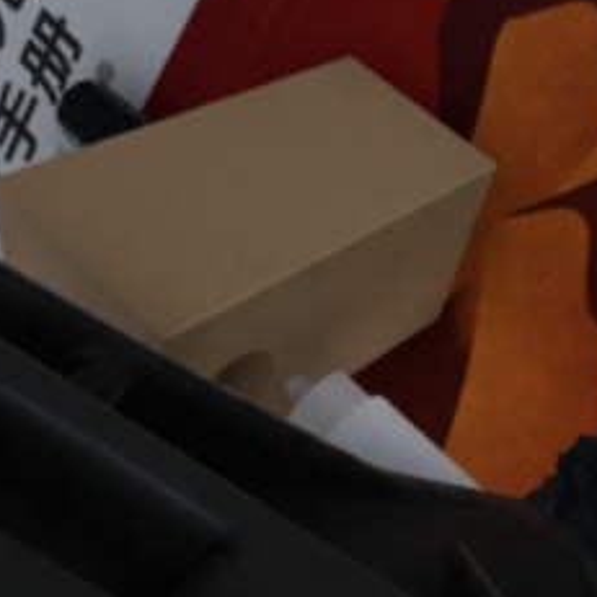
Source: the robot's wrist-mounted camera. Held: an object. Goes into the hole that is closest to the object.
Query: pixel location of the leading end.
(288, 377)
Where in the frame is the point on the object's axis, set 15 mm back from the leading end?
(355, 441)
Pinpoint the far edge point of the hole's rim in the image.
(250, 407)
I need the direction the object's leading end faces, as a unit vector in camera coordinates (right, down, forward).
[-0.72, -0.66, 0.22]
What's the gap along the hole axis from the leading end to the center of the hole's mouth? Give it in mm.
3.2 mm
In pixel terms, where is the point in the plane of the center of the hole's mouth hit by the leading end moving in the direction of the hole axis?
(275, 365)
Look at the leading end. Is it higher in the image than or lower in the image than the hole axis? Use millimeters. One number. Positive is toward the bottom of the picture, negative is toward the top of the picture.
-7.6
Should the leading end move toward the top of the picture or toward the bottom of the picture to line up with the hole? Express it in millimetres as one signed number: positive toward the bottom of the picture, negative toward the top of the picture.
7.6
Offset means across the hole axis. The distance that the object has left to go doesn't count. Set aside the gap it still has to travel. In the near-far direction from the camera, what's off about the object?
It's too far from the camera.
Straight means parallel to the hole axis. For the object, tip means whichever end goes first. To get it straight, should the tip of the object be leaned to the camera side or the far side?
Lean it 3.7° to the far side.
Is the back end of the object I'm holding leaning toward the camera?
No.
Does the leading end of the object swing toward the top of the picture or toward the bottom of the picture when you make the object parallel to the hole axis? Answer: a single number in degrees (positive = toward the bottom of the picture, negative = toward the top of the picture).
1.2
